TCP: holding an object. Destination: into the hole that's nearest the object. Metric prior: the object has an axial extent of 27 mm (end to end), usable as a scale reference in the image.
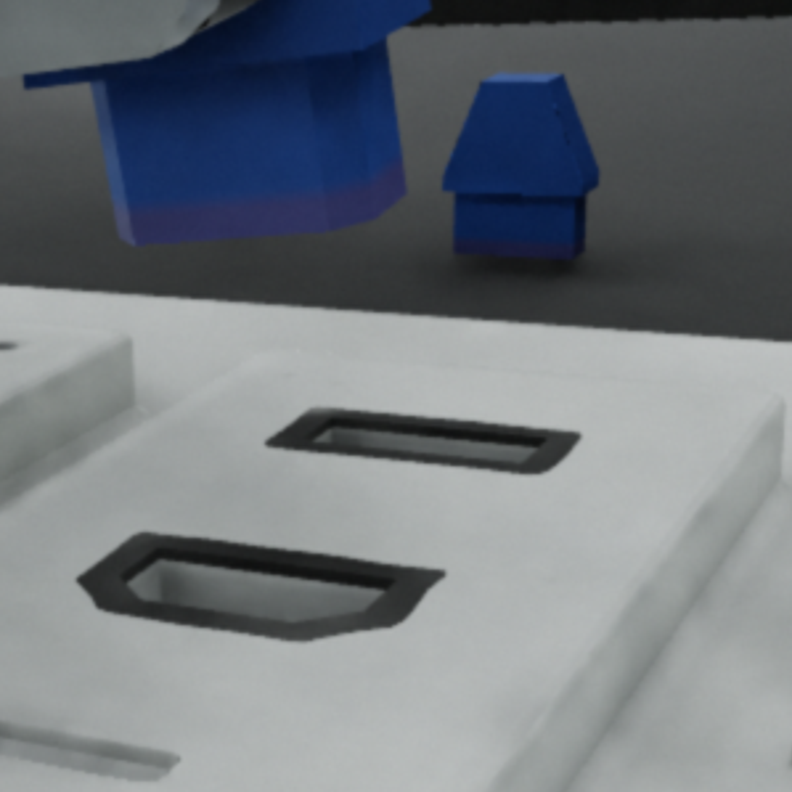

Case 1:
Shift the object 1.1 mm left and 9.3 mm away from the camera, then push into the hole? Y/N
No. Swing the object's top 8° right, pivoting on its lower end. Then make that move, and guide it straight in.
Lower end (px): (255, 221)
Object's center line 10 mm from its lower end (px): (228, 56)
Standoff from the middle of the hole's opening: 27.2 mm
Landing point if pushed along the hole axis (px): (263, 637)
